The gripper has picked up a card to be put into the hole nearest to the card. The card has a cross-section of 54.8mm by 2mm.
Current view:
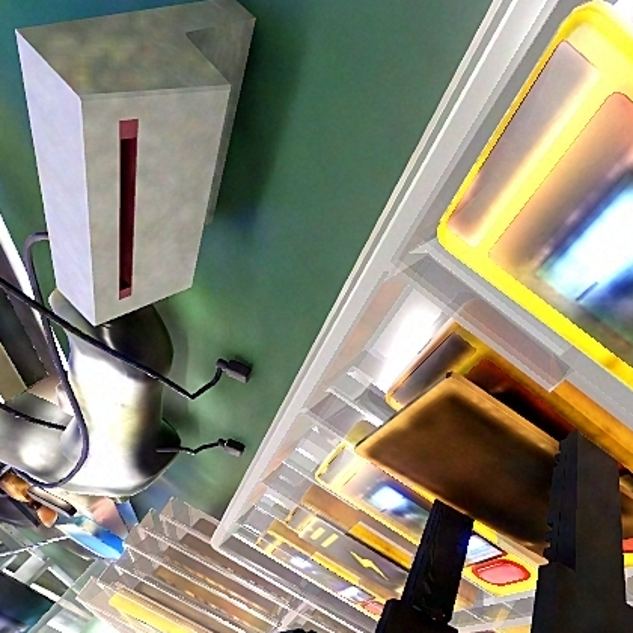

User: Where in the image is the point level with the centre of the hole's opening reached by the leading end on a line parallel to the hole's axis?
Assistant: [177, 185]
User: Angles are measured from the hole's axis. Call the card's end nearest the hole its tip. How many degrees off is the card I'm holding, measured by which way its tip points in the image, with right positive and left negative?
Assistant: -16°
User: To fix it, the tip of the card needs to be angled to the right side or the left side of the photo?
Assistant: It needs to be angled to the right side.
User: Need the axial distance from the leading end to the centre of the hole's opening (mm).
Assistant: 86
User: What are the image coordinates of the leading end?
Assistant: [394, 415]
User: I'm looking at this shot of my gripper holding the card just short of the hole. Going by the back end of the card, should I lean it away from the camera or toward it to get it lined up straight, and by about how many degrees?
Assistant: Toward the camera, 14°
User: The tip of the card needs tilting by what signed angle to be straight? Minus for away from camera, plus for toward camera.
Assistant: -14°
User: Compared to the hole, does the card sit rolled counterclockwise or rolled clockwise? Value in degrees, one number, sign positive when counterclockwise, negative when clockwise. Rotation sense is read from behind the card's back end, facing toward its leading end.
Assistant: -2
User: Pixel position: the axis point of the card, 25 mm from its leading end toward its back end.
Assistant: [463, 457]
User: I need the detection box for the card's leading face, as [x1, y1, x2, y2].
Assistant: [351, 369, 451, 451]
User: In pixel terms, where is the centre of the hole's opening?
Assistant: [126, 226]
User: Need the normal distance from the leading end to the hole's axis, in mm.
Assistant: 17
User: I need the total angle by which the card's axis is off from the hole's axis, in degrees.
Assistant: 21
